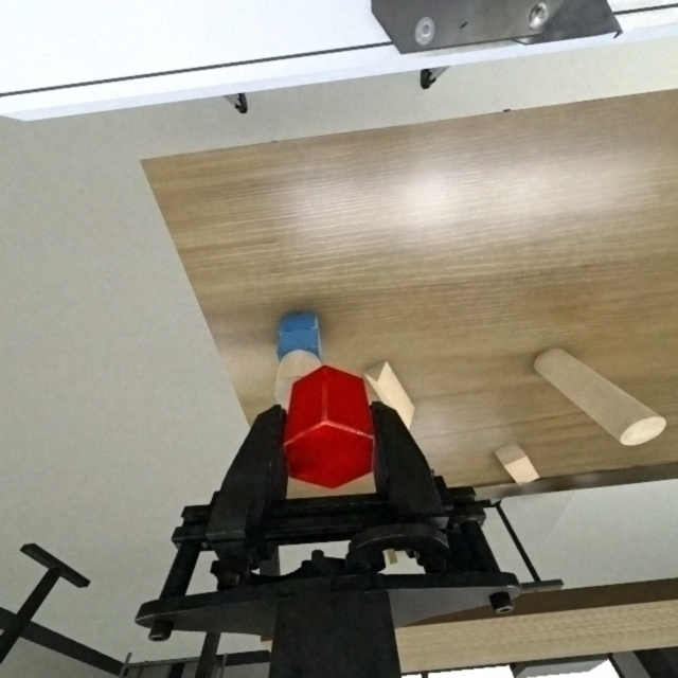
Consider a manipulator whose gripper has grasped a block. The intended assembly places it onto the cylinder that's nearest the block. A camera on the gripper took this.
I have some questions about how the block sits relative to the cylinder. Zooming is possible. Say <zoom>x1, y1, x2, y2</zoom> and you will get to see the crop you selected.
<zoom>230, 310, 410, 490</zoom>
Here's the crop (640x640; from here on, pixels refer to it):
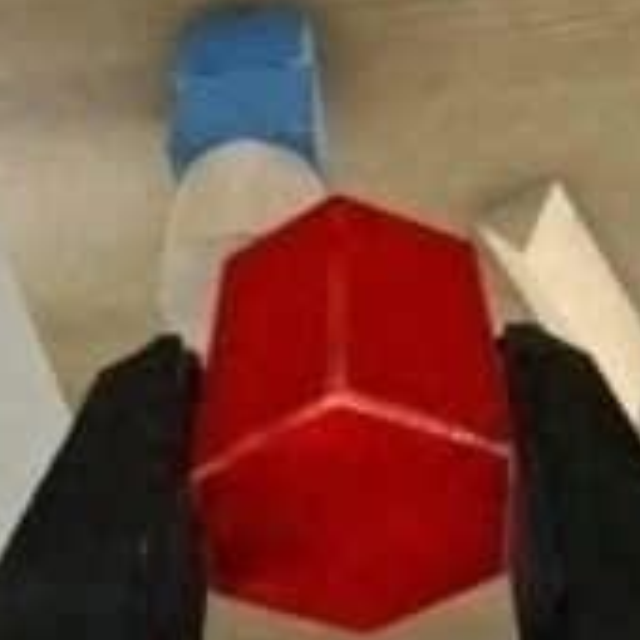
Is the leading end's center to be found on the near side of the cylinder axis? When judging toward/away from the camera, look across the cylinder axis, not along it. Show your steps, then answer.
Leading end at [352, 304], cylinder at [240, 300]
Gap along the axis ≈ 13.8 mm
Pushed straight on, it lands at [351, 248]
Its miss has a component of 56.9 px to the near side
Scale that way ≈ 4.54 px/mm
Offset = 56.9 / 4.54 = 12.5 mm
Final answer: yes
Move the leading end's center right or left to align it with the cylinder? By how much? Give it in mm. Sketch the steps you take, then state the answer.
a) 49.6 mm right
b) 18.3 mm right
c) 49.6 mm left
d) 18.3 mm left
Leading end at [352, 304], cylinder at [240, 300]
Gap along the axis ≈ 13.8 mm
Pushed straight on, it lands at [351, 248]
Its miss has a component of 107.8 px right
Scale that way ≈ 5.9 px/mm
Offset = 107.8 / 5.9 = 18.3 mm
Final answer: d
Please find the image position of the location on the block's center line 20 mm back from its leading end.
[353, 401]
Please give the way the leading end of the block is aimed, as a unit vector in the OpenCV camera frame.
[-0.04, -0.46, 0.89]
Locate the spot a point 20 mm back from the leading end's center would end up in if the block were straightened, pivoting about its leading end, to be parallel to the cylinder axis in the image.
[354, 405]
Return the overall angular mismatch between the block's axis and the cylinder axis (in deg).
3
